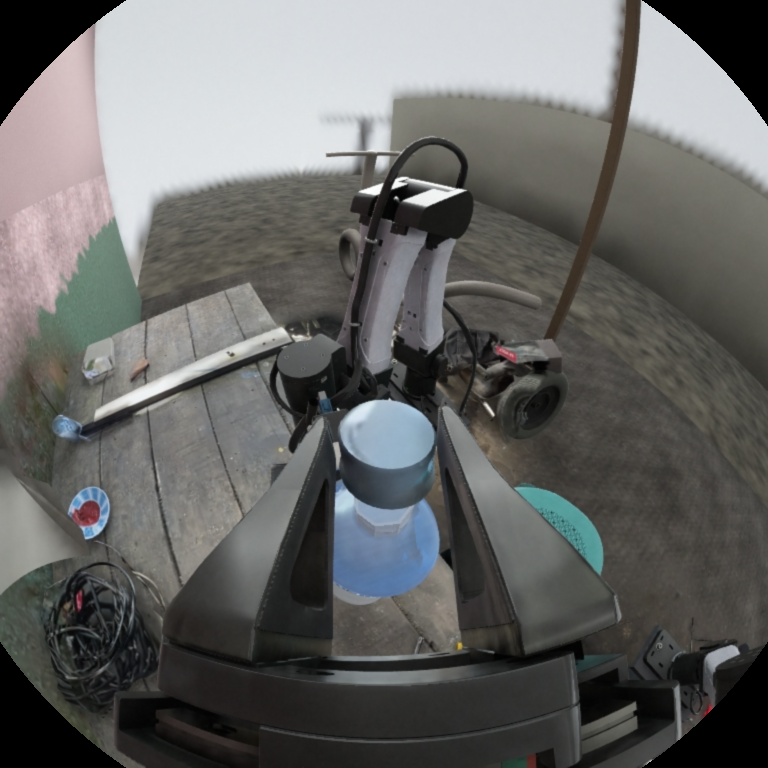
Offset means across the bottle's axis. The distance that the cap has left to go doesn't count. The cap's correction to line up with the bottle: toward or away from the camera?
Away
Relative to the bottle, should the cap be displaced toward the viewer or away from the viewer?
Away from the viewer
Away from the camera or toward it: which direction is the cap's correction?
Away from the camera.
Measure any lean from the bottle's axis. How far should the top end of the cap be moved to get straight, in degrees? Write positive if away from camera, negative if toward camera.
-5°
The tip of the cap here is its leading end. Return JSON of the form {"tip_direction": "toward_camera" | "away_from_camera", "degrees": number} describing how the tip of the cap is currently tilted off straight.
{"tip_direction": "toward_camera", "degrees": 5}
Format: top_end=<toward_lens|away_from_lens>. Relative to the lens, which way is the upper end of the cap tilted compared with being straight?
top_end=away_from_lens
